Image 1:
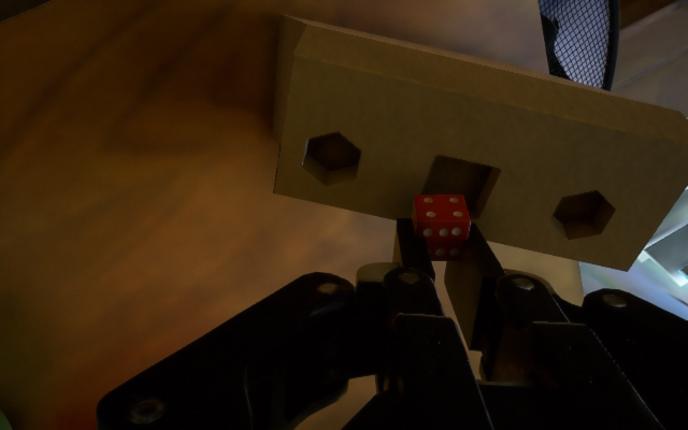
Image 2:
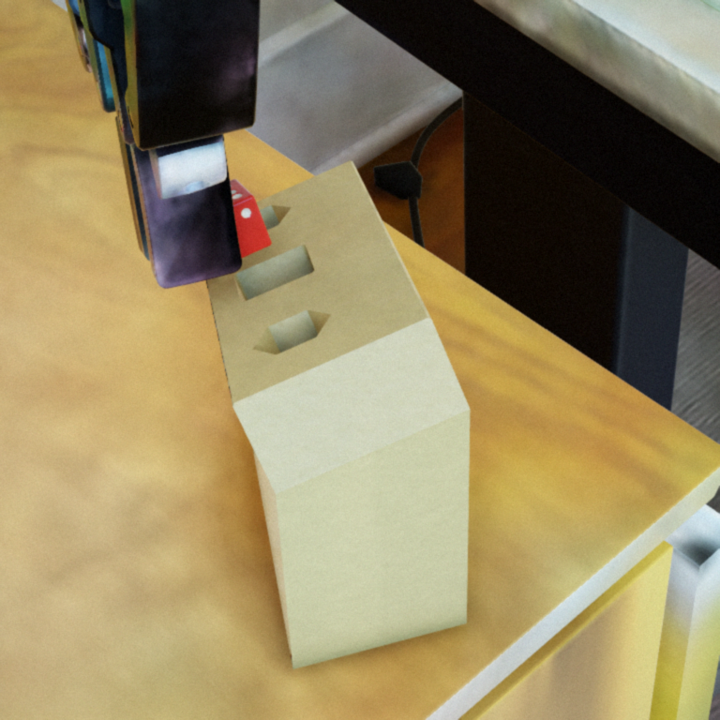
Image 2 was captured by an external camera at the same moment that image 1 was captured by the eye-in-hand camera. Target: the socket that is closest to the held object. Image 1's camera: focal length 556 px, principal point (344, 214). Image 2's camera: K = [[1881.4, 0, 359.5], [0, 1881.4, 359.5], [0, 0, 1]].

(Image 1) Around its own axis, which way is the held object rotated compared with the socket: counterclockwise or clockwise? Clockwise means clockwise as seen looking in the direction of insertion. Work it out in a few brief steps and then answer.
Across its leading end, its midline runs from (411, 214) to (460, 213)
Matched to the socket, that would run from (412, 209) to (459, 218)
So it's rolled about 12° counterclockwise
Final answer: counterclockwise

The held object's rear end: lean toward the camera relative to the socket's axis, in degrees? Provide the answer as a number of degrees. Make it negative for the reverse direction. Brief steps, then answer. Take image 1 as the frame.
If it were straight, the held object would be seen about 36° from end-on
It's seen about 34° from end-on
Its rear end leans 36 - 34 = 2° toward the camera, so its leading end points away from the camera
Final answer: 2

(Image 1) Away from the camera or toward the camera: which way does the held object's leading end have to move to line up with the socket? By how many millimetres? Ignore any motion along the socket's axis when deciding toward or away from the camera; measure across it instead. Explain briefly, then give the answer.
Image 1: leading end at (435, 213), socket at (457, 188)
Image 2: leading end at (238, 247), socket at (273, 272)
Let g be the gap along the axis, d the offset away from image 1's camera, and s the offset to the right in image 1
s ≈ -7.1 mm
In image 1 it looks 6.9 mm out along the axis: 0.56 g + 0.83 d + 0.03 s = 6.9
In image 2 it looks 9.6 mm out along the axis: 0.93 g - 0.11 d - 0.34 s = 9.6
Solving: g = 8.1 mm, d = 3.1 mm
Final answer: 3.1 mm toward

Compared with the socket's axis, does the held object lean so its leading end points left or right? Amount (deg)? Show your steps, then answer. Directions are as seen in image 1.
Leading end at (435, 213)
10 mm back along its center line: (440, 232)
If it were straight, that would be at (437, 234)
The difference has a component of 3.9 px right
At about 3.55 px/mm, that's 3.9 / 3.55 = 1.1 mm
Its rear end leans asin(1.1 / 10) = 6° that way, so its leading end points left
Final answer: 6° left

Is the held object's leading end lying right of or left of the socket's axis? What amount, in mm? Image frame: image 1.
7.1 mm left

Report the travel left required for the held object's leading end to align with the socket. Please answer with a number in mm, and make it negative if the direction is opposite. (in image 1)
-7.1
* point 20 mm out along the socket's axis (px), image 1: (462, 227)
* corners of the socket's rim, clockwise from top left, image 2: (233, 274), (304, 243), (315, 271), (241, 303)
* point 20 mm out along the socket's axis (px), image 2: (241, 203)
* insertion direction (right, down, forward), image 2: [0.37, 0.83, 0.41]
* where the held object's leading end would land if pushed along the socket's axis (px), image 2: (251, 274)
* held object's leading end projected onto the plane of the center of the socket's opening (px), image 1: (435, 198)
